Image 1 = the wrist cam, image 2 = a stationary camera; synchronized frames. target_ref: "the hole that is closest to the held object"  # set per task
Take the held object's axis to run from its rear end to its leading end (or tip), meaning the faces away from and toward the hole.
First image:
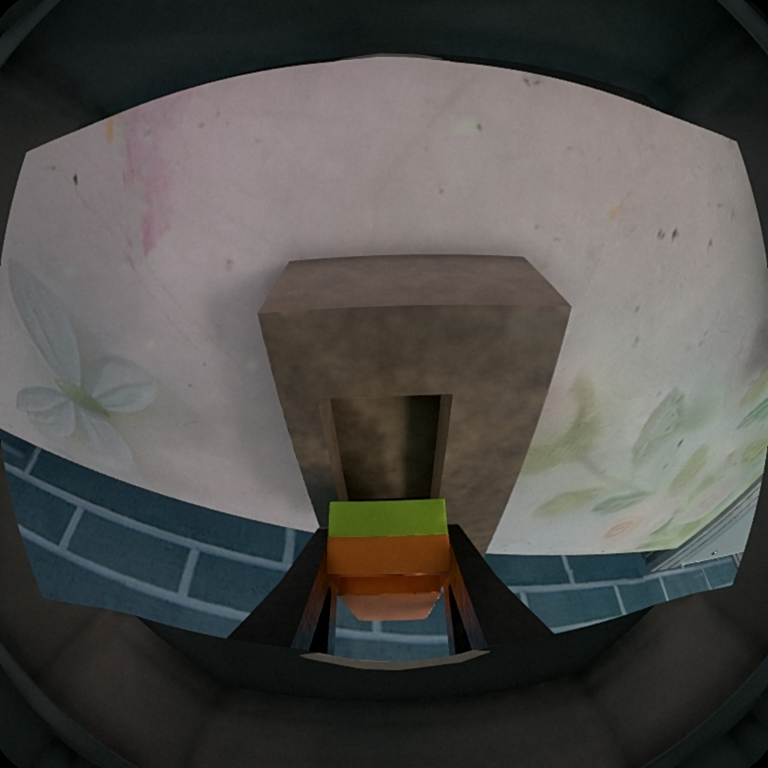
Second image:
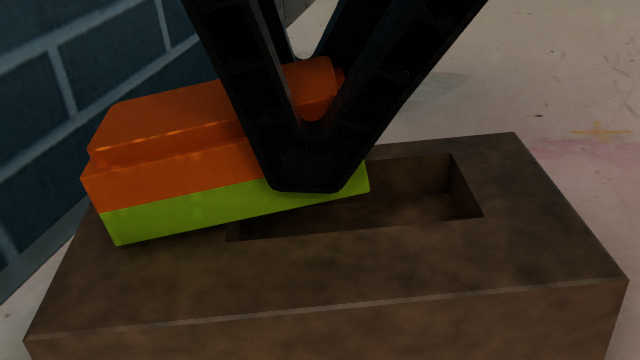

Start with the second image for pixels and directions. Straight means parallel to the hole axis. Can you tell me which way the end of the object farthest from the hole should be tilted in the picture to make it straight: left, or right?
Right
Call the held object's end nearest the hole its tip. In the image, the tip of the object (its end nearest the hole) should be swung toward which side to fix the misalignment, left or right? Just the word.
left
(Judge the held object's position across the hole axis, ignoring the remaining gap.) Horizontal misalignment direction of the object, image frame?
left
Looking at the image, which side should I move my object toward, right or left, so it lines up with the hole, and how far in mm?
Right, 27 mm
